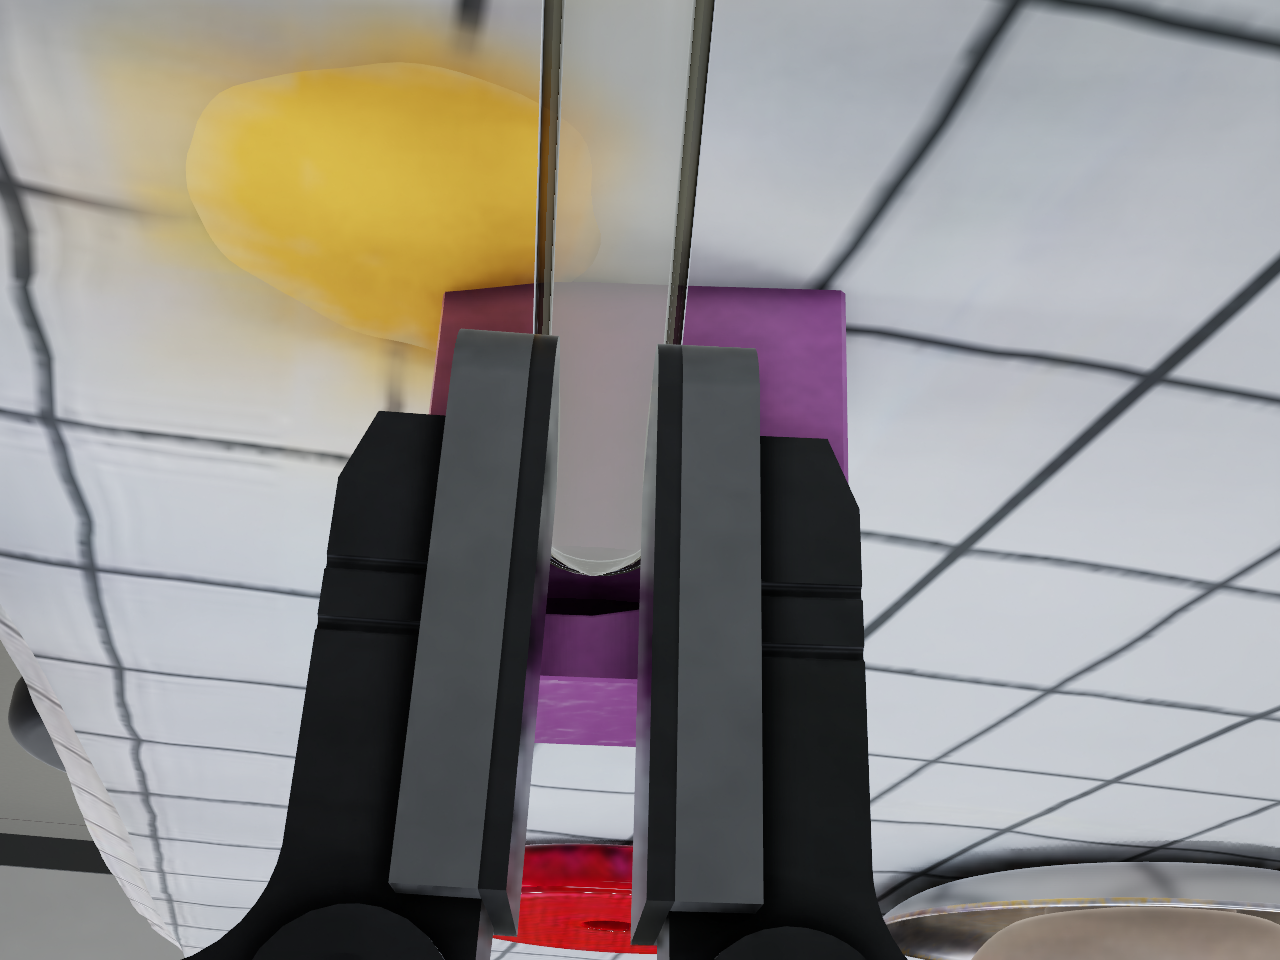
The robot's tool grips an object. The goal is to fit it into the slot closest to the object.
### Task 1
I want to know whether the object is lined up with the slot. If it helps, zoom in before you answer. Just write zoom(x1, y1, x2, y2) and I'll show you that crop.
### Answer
zoom(390, 370, 780, 760)
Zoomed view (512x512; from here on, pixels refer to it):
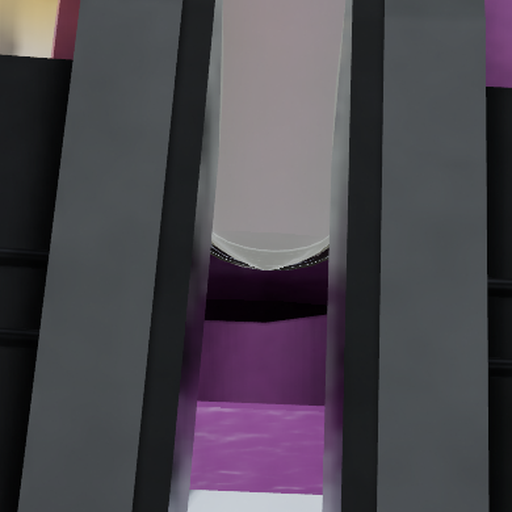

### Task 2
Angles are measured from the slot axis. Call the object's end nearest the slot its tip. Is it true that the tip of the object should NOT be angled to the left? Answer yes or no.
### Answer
yes

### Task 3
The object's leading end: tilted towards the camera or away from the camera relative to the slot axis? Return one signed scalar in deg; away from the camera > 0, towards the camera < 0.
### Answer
-11

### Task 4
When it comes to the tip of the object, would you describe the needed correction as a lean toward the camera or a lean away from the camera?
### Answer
Away

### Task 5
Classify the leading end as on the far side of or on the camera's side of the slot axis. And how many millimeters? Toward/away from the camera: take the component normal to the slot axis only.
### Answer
1 mm to the camera's side

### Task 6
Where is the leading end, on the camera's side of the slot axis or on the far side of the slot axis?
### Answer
Camera's side

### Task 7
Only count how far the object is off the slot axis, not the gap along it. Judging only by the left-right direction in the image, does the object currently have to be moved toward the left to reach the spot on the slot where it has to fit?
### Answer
Yes

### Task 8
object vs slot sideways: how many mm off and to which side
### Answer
2 mm, right
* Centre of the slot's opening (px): (237, 275)
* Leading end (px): (266, 267)
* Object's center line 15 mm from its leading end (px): (275, 123)
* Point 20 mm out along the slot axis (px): (218, 143)
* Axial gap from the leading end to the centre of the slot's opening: 2 mm
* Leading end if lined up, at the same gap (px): (235, 261)
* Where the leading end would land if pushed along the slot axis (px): (267, 281)
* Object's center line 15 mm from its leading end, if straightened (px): (255, 168)
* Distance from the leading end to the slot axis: 2 mm
